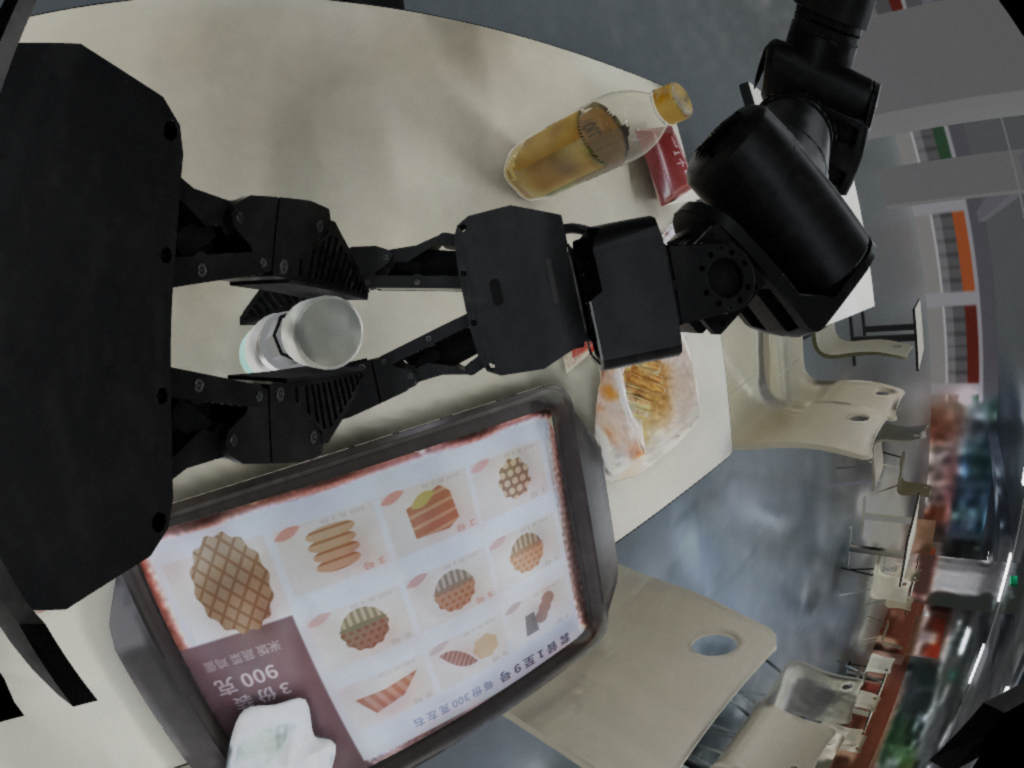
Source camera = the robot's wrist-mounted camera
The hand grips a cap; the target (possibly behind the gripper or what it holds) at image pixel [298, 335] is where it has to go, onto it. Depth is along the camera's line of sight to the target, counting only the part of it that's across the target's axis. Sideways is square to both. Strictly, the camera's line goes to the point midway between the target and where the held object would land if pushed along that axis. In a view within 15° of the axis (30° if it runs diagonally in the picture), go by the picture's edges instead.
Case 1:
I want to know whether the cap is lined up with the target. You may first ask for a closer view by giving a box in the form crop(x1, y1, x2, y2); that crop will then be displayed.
crop(220, 290, 360, 430)
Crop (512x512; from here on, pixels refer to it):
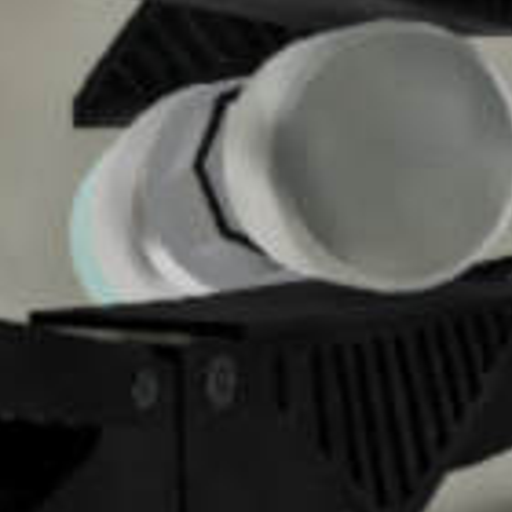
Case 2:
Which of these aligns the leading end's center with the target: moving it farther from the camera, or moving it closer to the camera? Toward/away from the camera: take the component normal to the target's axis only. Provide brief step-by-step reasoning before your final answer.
Leading end at (340, 156), target at (288, 165)
Gap along the axis ≈ 7.3 mm
Pushed straight on, it lands at (326, 163)
Its miss has a component of 35.4 px farther from the camera
Scale that way ≈ 7.55 px/mm
Offset = 35.4 / 7.55 = 4.7 mm
Final answer: closer
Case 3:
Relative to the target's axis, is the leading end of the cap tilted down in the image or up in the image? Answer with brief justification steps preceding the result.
Leading end at (340, 156)
20 mm back along its center line: (388, 155)
If it were straight, that would be at (384, 134)
The difference has a component of 21.0 px down in the image
At about 8.81 px/mm, that's 21.0 / 8.81 = 2.4 mm
Its rear end leans asin(2.4 / 20) = 7° that way, so its leading end points up in the image
Final answer: up
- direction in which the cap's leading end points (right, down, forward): [-0.64, -0.09, 0.77]
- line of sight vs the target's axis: 15 degrees
